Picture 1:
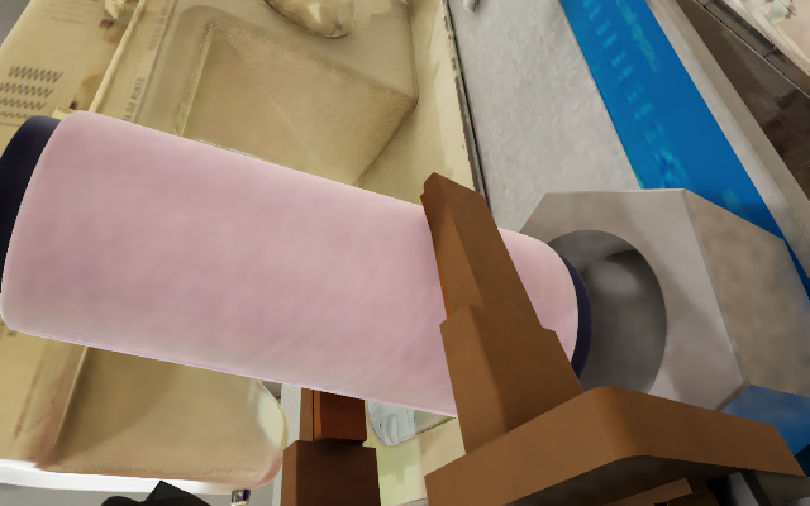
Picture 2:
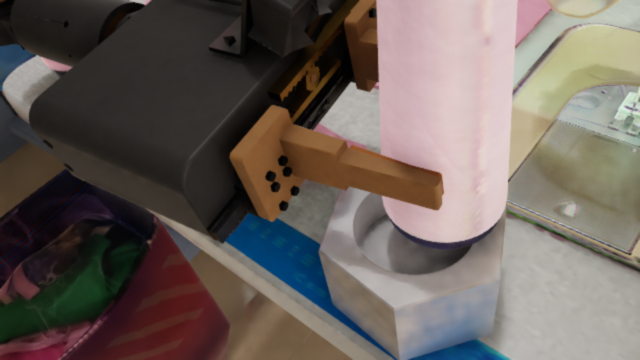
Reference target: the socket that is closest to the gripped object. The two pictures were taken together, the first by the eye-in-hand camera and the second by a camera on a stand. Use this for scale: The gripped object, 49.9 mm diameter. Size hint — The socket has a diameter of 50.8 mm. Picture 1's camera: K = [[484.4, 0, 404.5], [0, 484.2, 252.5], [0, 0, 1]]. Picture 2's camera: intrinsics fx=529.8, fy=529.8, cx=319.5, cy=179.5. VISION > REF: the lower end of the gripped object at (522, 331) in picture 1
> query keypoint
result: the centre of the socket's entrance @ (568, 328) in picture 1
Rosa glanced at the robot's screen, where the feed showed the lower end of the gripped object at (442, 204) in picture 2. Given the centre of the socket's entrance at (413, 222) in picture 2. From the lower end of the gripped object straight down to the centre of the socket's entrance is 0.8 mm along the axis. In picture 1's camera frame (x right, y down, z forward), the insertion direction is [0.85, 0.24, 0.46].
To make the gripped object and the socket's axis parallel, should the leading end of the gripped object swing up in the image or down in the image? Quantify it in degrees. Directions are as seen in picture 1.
up, 1 degree

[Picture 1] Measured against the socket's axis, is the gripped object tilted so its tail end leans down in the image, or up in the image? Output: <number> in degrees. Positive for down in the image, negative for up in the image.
-1

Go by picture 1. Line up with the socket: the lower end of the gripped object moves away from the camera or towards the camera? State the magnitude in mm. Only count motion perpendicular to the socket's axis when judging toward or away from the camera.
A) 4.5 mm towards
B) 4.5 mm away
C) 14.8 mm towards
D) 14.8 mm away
C

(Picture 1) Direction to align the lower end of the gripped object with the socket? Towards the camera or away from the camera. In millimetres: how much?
towards, 14.8 mm

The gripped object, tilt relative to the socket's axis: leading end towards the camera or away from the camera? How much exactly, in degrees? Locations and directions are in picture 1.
0 degrees

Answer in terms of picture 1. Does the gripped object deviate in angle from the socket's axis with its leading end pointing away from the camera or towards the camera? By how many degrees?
0 degrees
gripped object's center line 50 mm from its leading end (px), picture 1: (359, 292)
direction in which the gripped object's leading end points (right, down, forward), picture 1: [0.85, 0.25, 0.47]
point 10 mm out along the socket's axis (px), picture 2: (412, 207)
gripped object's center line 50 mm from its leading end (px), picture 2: (443, 114)
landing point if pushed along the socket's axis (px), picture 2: (442, 205)
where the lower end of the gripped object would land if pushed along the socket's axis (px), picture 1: (524, 331)
